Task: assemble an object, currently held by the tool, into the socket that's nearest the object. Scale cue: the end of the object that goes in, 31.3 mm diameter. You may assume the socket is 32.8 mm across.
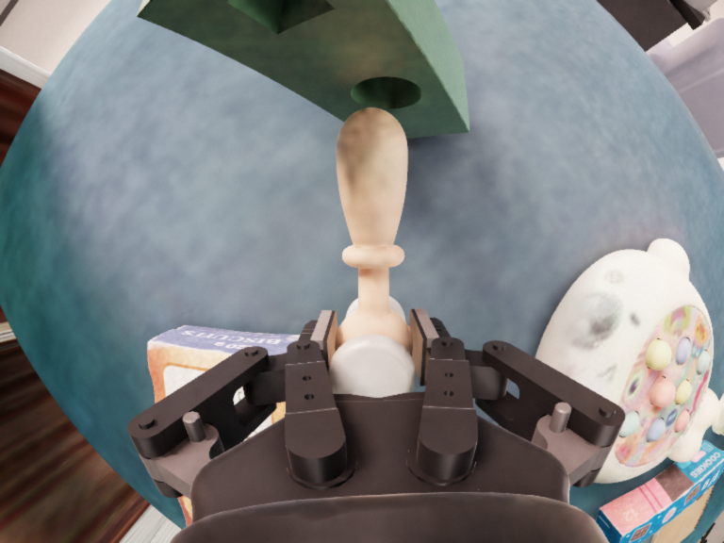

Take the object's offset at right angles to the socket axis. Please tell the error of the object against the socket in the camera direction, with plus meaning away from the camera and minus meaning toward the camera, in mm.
-3.1 mm

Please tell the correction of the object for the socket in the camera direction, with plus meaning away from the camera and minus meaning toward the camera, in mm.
+3.1 mm

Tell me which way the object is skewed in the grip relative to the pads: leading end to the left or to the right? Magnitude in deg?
right, 1°

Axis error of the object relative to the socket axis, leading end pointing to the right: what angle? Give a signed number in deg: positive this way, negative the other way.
-1

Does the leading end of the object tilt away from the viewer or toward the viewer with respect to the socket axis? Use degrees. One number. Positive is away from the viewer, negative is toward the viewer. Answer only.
-8

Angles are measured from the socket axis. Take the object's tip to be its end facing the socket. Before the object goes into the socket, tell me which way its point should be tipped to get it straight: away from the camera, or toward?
Away

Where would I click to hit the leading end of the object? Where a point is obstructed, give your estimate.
[371, 108]

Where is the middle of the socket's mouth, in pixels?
[386, 94]

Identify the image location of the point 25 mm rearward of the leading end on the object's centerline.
[371, 162]

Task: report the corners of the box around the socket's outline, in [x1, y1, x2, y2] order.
[350, 76, 422, 109]

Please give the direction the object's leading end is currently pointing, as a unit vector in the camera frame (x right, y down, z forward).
[-0.01, -0.98, -0.19]

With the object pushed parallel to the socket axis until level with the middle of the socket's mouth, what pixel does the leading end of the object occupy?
[371, 91]
